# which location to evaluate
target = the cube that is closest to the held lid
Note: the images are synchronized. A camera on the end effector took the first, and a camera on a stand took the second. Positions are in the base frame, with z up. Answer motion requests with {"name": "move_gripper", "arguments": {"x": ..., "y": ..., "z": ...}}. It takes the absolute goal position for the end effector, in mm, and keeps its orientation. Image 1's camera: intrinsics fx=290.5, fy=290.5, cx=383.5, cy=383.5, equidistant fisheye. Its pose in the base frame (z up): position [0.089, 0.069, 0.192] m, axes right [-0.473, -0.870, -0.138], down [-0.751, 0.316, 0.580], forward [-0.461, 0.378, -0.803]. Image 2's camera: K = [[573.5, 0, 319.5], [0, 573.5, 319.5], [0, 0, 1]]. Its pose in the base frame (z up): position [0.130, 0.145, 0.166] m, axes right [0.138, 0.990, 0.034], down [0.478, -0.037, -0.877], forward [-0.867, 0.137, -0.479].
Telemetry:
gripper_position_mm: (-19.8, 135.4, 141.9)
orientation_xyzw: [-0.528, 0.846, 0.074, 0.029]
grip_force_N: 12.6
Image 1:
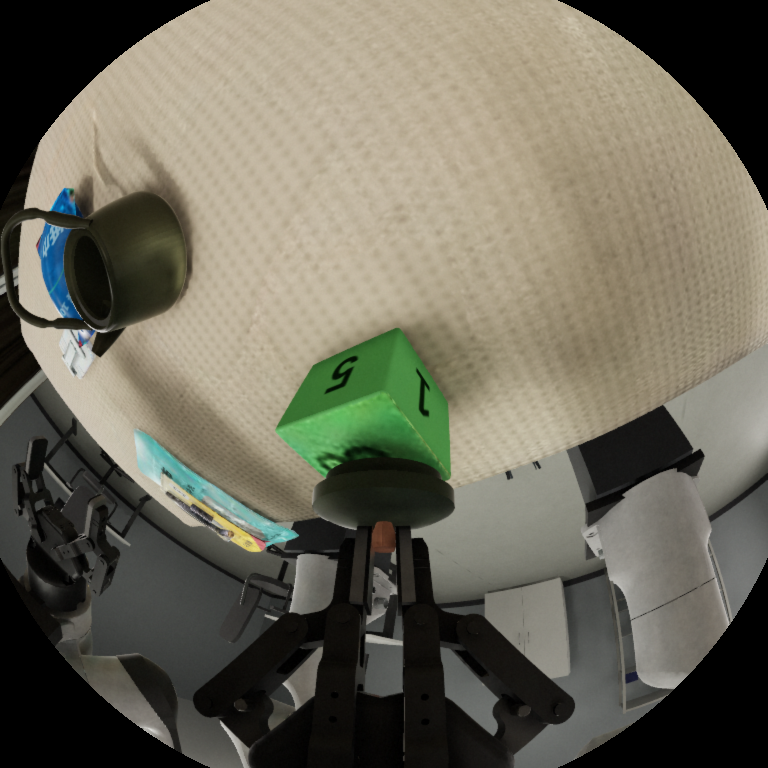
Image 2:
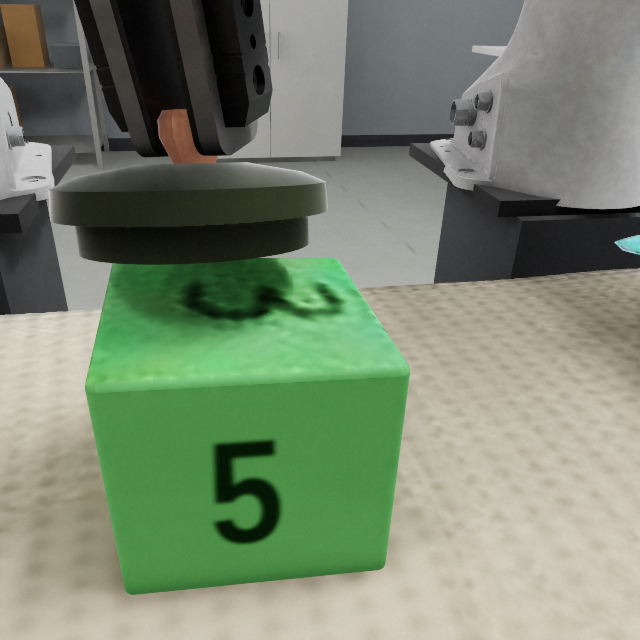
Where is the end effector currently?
(-19.8, 135.4, 141.9)
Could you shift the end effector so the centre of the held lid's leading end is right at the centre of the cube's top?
{"name": "move_gripper", "arguments": {"x": -10.9, "y": 145.1, "z": 129.7}}
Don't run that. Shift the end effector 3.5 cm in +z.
{"name": "move_gripper", "arguments": {"x": -19.8, "y": 135.4, "z": 176.9}}
